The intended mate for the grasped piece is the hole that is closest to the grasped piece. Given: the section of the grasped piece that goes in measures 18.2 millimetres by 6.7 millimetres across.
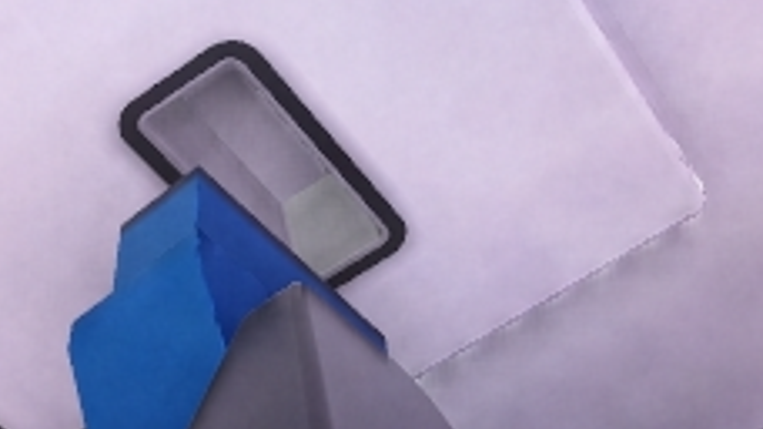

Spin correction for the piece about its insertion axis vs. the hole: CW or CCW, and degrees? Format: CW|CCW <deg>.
CW 6.2
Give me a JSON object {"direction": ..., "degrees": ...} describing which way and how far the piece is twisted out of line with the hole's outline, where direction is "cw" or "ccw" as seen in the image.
{"direction": "ccw", "degrees": 6.2}
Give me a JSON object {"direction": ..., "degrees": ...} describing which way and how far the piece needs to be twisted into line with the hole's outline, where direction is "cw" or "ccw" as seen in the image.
{"direction": "cw", "degrees": 6.2}
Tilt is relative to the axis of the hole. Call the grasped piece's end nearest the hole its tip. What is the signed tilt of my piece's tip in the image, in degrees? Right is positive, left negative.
6.0°
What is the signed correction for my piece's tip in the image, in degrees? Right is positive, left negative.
-6.0°
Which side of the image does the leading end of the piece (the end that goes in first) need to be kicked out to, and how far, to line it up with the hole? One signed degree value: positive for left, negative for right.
6.0°
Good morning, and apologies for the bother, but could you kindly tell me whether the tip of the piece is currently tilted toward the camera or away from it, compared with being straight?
Away
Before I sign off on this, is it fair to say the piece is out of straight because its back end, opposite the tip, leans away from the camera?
No
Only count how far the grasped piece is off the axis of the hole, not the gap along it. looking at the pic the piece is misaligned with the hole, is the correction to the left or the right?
to the right
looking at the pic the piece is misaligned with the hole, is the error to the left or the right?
to the left
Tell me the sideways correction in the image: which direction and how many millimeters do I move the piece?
Right, 2.3 mm
